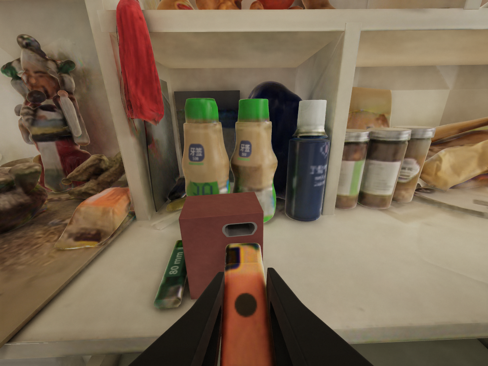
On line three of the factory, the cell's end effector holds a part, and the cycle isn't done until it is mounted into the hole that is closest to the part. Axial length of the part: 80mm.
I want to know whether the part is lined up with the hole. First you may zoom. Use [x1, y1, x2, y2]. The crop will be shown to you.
[120, 136, 350, 366]
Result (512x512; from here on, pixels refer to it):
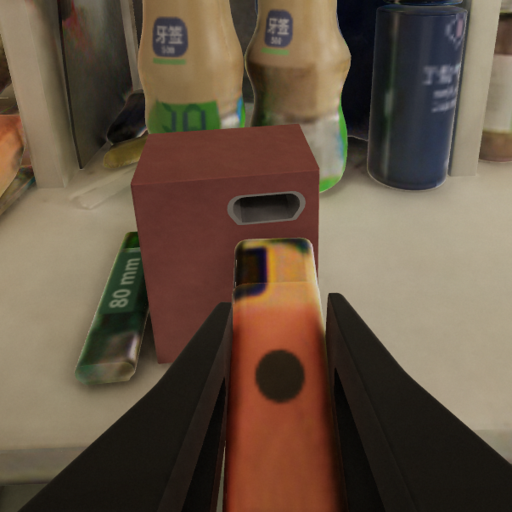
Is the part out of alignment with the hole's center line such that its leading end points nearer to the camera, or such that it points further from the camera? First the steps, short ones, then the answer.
If it were straight, the part would be seen about 38° from end-on
It's seen about 52° from end-on
Its back end leans 52 - 38 = 14° further from the camera, so its leading end points nearer to the camera
So: nearer
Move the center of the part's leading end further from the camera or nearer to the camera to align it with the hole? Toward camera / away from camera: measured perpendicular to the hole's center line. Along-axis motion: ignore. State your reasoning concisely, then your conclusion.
Leading end at [273, 247], hole at [266, 208]
Gap along the axis ≈ 25.7 mm
Pushed straight in, it lands at [264, 199]
Its miss has a component of 9.0 px nearer to the camera
Scale that way ≈ 2.49 px/mm
Offset = 9.0 / 2.49 = 3.6 mm
So: further
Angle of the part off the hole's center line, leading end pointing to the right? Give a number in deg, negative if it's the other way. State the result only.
7
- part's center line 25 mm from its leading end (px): [277, 333]
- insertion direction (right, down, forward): [-0.12, -0.34, 0.93]
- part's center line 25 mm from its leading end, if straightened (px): [286, 315]
